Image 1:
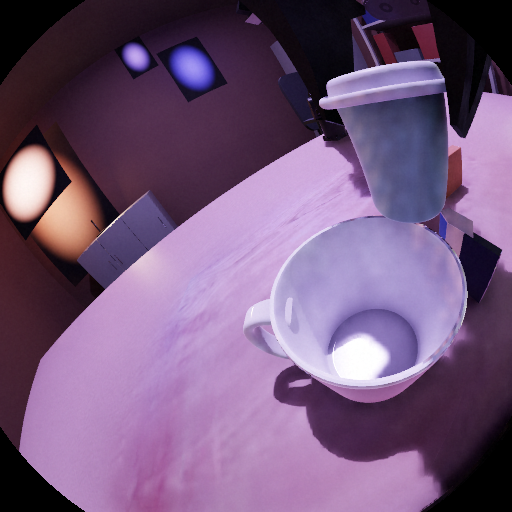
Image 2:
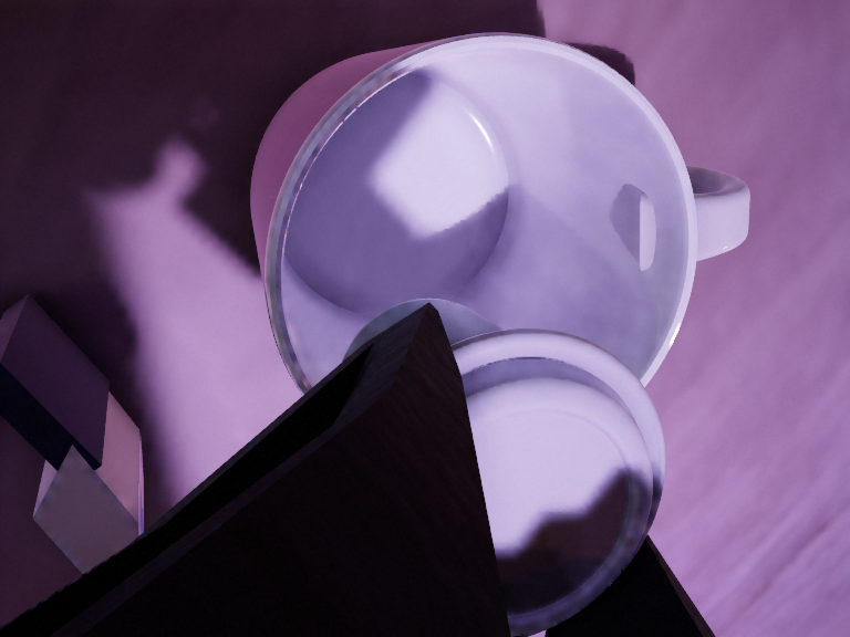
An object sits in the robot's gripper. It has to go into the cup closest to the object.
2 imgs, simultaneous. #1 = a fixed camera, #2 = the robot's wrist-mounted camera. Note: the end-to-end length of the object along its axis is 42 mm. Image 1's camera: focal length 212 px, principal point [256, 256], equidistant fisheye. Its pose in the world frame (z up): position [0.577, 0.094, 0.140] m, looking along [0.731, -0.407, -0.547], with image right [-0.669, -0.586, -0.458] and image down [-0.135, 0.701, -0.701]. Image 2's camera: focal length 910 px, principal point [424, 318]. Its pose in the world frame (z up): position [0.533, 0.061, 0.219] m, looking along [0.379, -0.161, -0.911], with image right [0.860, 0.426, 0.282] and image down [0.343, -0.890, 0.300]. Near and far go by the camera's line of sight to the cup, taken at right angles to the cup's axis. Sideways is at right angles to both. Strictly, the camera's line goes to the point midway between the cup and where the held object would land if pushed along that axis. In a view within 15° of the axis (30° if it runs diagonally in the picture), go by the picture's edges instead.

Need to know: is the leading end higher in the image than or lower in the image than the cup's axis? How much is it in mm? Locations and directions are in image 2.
8.0 mm lower
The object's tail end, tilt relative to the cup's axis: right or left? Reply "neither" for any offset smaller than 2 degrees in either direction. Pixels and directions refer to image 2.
neither
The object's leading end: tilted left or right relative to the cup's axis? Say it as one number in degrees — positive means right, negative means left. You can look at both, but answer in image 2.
0
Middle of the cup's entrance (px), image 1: [364, 277]
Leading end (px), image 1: [409, 202]
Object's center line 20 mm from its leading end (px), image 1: [401, 143]
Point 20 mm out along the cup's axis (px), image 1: [356, 235]
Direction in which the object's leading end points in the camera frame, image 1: [0.45, 0.70, 0.55]
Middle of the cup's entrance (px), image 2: [498, 273]
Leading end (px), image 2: [418, 375]
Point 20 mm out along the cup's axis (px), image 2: [545, 307]
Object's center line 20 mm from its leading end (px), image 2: [461, 432]
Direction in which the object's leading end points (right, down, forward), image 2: [-0.28, -0.30, 0.91]
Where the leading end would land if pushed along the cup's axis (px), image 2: [382, 328]
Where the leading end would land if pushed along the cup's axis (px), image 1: [410, 251]
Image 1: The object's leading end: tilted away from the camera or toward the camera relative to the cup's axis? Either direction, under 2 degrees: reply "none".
none
